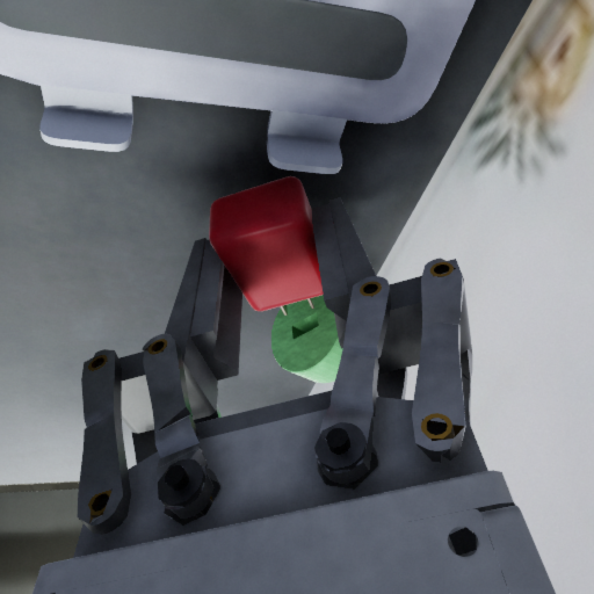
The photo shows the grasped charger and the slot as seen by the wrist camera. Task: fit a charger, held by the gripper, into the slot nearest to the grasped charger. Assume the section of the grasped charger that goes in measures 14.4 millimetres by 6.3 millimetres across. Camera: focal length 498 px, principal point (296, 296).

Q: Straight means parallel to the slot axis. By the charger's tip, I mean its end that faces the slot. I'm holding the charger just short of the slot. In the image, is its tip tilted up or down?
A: Down
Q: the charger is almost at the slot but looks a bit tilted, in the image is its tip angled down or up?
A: its tip is angled down.
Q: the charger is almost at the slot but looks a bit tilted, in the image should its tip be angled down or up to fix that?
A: its tip should be angled up.
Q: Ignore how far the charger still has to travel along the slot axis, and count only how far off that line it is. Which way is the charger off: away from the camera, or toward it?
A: toward
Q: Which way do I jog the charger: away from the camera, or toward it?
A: away
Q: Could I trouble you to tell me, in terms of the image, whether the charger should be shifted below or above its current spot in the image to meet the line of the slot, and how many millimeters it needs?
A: Below, 6.5 mm
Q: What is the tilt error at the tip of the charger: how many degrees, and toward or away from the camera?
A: 15° away from the camera
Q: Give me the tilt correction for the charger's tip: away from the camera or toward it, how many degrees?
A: Toward the camera, 15°
